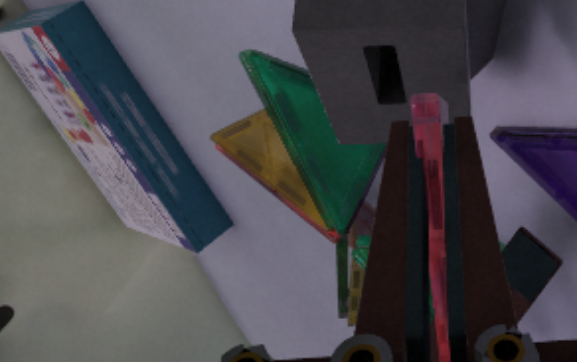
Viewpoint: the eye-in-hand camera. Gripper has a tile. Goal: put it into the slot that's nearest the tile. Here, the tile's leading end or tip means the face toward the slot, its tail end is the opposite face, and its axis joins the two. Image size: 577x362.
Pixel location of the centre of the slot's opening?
(386,76)
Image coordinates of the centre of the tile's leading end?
(437,103)
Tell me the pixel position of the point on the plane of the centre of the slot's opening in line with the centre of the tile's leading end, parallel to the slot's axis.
(437,73)
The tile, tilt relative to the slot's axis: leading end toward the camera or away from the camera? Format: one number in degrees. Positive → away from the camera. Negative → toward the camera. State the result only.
22.8
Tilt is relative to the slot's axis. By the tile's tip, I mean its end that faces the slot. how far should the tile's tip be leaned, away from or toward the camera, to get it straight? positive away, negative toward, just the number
-22.8°
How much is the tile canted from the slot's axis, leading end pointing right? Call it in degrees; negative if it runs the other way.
0.3
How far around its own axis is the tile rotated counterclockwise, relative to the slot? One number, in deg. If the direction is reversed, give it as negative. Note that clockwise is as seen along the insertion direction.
0.4
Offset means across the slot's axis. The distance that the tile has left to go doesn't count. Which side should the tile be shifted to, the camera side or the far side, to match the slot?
The far side, 2.9 mm.
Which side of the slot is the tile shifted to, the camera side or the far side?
The camera side, 2.9 mm.
